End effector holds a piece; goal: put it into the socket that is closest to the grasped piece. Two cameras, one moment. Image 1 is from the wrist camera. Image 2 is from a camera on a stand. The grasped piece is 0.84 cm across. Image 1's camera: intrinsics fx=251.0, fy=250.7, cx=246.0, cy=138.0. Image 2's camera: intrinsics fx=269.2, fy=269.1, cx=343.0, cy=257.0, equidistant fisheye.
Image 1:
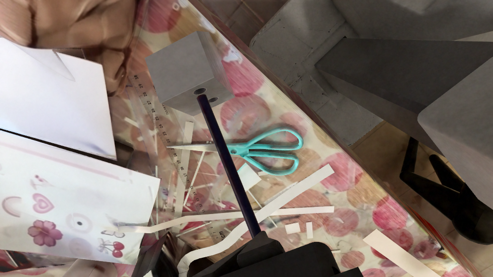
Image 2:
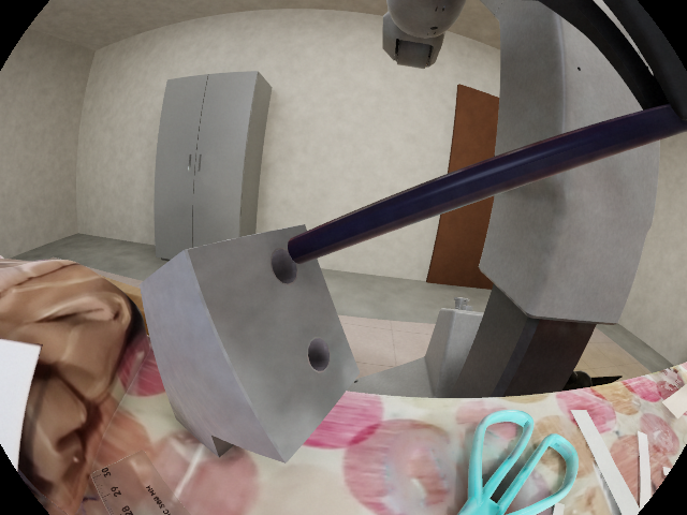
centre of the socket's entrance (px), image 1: (199, 91)
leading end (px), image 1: (201, 96)
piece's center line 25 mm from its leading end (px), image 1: (212, 124)
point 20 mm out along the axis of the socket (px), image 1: (208, 113)
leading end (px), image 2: (296, 251)
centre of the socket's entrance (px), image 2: (284, 266)
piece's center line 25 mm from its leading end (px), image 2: (371, 221)
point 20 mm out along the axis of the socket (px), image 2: (338, 247)
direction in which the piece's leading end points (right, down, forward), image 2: [-0.84, 0.29, 0.47]
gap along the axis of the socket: 5.8 mm
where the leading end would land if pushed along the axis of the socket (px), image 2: (282, 256)
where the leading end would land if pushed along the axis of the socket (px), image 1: (198, 90)

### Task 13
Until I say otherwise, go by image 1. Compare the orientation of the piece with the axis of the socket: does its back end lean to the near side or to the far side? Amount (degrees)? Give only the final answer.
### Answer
1.3 degrees to the near side

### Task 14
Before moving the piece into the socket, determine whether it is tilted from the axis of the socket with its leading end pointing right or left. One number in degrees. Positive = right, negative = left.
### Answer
-1.4

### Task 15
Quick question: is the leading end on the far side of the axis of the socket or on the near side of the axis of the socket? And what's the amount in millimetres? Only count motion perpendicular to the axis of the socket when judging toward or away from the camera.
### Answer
3.1 mm to the near side

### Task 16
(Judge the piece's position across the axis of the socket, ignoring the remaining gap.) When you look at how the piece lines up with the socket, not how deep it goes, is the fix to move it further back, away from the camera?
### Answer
Yes

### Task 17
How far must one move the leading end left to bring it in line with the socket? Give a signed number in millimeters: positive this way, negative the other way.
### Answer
-0.4
